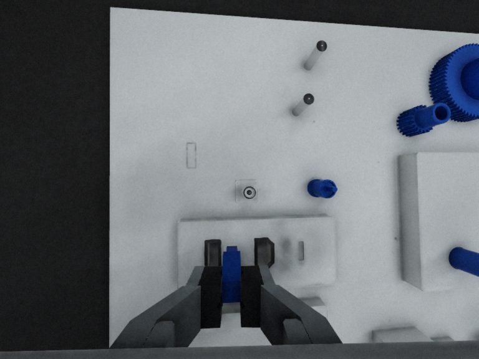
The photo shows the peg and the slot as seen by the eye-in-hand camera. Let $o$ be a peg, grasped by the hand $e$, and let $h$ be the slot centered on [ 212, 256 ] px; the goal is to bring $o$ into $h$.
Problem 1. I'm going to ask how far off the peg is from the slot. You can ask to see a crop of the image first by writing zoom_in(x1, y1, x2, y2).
zoom_in(180, 210, 280, 310)
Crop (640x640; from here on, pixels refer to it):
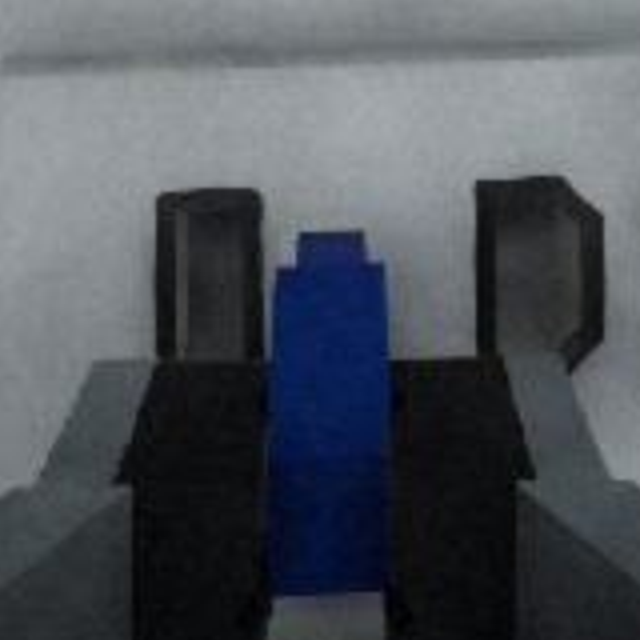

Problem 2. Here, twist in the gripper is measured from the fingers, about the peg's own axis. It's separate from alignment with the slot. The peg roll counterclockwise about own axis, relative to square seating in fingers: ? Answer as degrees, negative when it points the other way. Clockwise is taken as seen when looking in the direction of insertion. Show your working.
Across its leading end, its midline runs from [299, 326] to [366, 323]
Square in the fingers, that would run from [299, 325] to [366, 324]
So it's rolled about 2° counterclockwise
Answer: +2

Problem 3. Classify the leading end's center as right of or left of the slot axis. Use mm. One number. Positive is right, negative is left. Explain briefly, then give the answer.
Leading end at [333, 325], slot at [209, 298]
Gap along the axis ≈ 13.1 mm
Pushed straight in, it lands at [329, 264]
Its miss has a component of 117.5 px right
Scale that way ≈ 9.07 px/mm
Offset = 117.5 / 9.07 = 13.0 mm
Answer: +13.0

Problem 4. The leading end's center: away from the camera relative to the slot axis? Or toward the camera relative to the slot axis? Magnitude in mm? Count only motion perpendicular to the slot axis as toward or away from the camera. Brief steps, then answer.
Leading end at [333, 325], slot at [209, 298]
Gap along the axis ≈ 13.1 mm
Pushed straight in, it lands at [329, 264]
Its miss has a component of 38.2 px toward the camera
Scale that way ≈ 9.16 px/mm
Offset = 38.2 / 9.16 = 4.2 mm
Answer: toward, 4.2 mm

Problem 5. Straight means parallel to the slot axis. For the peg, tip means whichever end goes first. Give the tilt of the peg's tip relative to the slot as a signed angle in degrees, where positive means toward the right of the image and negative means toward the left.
+2°

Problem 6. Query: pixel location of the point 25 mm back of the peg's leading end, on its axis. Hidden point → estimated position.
[331, 512]

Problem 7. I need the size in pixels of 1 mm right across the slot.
9.2

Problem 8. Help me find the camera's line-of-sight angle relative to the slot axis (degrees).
26°

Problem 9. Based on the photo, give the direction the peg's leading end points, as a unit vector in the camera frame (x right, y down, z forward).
[-0.04, 0.00, 1.00]

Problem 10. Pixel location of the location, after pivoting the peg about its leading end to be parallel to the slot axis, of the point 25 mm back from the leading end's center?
[344, 503]

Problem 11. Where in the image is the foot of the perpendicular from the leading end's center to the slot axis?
[196, 364]

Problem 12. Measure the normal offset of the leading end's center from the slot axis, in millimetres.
13.6 mm
